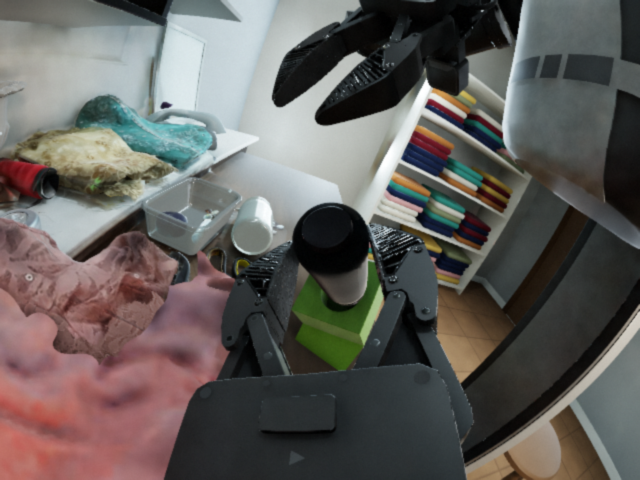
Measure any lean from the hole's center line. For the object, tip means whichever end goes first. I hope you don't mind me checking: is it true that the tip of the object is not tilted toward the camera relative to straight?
Yes
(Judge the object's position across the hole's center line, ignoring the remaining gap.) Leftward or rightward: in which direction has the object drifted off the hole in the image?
Rightward
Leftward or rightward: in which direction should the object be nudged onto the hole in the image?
Leftward
